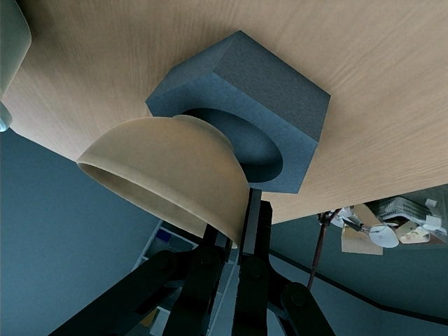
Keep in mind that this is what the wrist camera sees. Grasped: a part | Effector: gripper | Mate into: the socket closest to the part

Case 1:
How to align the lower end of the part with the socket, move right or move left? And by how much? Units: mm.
right, 19 mm
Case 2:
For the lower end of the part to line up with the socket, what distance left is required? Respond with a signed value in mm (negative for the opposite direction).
-19
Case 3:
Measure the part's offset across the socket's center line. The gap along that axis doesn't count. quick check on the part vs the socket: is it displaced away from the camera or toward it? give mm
toward the camera, 7 mm
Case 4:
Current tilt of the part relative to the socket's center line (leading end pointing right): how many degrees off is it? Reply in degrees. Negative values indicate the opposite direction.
1
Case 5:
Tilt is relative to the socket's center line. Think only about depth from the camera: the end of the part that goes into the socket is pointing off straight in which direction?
Toward the camera
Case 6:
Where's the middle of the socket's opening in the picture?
(226, 151)
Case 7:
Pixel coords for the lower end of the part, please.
(201, 140)
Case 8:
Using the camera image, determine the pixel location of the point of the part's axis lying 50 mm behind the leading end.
(163, 206)
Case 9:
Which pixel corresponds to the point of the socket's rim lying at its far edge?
(213, 171)
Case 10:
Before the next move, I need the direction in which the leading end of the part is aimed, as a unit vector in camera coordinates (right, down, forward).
[0.41, -0.82, 0.38]
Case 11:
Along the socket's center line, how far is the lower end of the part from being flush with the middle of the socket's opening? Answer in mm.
5 mm
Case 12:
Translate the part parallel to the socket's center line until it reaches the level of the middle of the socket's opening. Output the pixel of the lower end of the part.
(204, 134)
